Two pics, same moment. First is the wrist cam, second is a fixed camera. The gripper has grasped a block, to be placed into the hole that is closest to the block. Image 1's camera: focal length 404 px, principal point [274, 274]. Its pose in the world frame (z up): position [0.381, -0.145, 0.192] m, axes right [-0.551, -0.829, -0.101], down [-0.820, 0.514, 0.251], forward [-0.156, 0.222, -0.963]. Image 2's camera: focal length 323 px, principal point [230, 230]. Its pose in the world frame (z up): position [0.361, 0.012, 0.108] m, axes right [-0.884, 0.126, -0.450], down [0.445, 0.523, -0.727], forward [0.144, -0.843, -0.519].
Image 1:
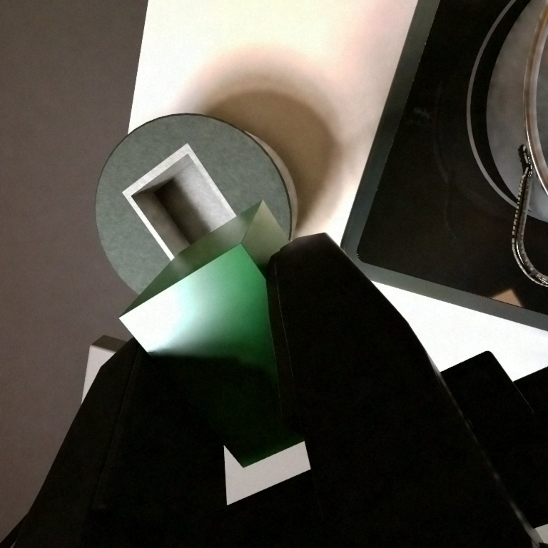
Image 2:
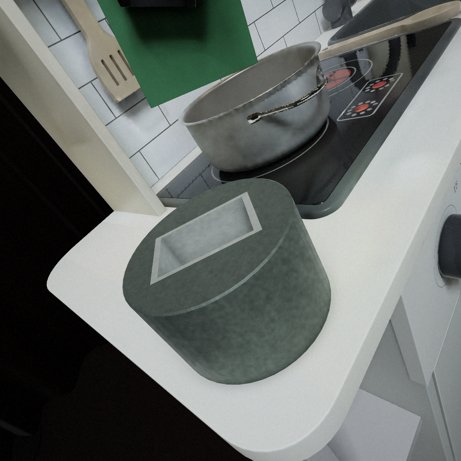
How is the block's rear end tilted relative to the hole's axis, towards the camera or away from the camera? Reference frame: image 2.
towards

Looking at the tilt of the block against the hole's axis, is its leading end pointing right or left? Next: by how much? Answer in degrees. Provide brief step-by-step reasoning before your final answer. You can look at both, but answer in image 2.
Leading end at [202, 79]
20 mm back along its center line: [178, 17]
If it were straight, that would be at [172, 21]
The difference has a component of 6.4 px right
At about 3.04 px/mm, that's 6.4 / 3.04 = 2.1 mm
Its rear end leans asin(2.1 / 20) = 6° that way, so its leading end points left
Final answer: left, 6 deg

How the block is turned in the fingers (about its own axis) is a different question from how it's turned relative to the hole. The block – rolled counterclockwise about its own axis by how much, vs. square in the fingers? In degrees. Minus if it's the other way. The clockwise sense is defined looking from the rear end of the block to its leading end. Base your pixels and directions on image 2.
-1

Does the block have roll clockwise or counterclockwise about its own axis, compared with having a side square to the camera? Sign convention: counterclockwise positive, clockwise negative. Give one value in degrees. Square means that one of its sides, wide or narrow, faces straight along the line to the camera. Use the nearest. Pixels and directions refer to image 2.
-1

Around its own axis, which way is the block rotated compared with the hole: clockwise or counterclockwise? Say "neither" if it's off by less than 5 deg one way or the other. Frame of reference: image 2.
neither

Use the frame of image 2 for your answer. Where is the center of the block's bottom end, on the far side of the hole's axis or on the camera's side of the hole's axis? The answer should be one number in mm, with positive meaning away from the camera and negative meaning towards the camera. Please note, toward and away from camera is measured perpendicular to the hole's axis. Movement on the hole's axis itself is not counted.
17.2
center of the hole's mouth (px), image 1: [190, 221]
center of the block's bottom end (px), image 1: [261, 288]
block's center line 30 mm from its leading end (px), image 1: [246, 349]
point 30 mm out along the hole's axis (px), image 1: [160, 233]
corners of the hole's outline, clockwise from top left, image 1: [130, 195], [187, 153], [250, 246], [193, 283]
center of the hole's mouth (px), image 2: [202, 234]
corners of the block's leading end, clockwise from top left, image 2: [156, 92], [246, 54], [258, 62], [151, 108]
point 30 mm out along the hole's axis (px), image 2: [159, 172]
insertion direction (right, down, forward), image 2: [0.45, 0.73, 0.52]
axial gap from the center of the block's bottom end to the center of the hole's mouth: 46.2 mm
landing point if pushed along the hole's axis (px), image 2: [254, 181]
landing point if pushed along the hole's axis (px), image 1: [278, 252]

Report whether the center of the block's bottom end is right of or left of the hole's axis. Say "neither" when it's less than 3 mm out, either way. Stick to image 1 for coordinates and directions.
right

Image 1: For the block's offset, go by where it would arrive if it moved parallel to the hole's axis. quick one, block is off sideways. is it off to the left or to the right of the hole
to the right

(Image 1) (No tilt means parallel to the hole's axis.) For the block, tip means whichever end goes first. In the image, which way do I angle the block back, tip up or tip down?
Tip down

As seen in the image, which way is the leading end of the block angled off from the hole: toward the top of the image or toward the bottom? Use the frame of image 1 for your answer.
top
